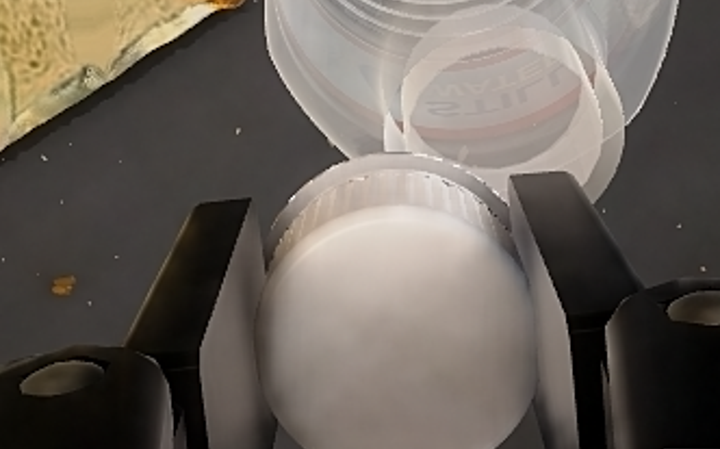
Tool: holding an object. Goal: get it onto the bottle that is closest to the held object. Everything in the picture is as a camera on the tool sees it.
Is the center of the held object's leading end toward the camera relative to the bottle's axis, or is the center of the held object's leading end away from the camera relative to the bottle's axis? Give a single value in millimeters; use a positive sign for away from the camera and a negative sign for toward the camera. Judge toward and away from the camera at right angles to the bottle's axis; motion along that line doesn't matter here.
+4.5
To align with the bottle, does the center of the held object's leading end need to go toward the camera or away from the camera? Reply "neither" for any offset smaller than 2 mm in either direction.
Toward
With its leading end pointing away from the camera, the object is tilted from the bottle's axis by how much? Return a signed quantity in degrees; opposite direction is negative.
+13
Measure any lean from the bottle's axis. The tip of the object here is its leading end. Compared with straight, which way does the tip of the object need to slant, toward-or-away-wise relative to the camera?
Toward the camera
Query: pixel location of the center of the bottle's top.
(503, 137)
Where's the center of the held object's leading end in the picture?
(396, 284)
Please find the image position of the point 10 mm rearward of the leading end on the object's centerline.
(397, 322)
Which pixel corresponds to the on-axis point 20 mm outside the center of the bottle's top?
(526, 229)
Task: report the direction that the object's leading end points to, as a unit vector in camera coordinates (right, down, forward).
[0.03, -0.16, 0.99]
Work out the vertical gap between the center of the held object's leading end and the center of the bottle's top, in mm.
19.6
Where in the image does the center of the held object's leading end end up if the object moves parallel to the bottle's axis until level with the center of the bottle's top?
(391, 189)
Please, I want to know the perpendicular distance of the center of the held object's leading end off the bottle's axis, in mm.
14.1
